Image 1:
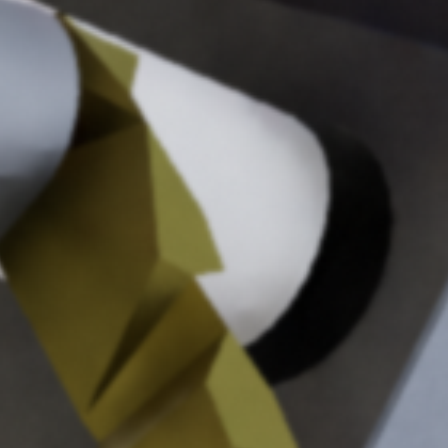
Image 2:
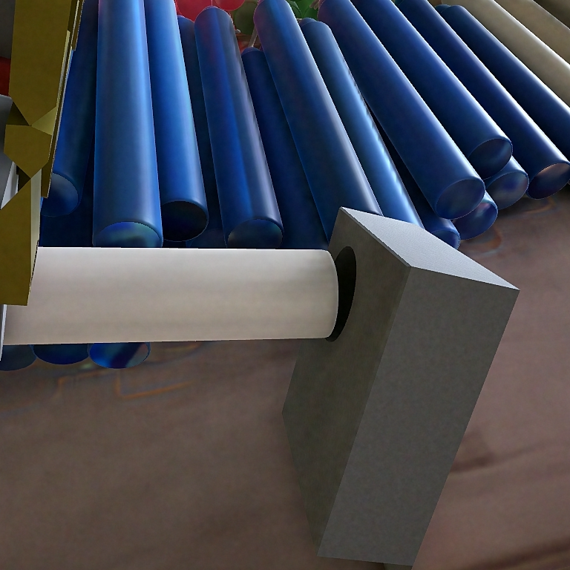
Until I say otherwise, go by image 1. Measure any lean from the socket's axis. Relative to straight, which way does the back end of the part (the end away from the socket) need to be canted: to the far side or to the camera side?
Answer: Camera side
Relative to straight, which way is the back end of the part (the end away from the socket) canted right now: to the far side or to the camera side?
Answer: Far side
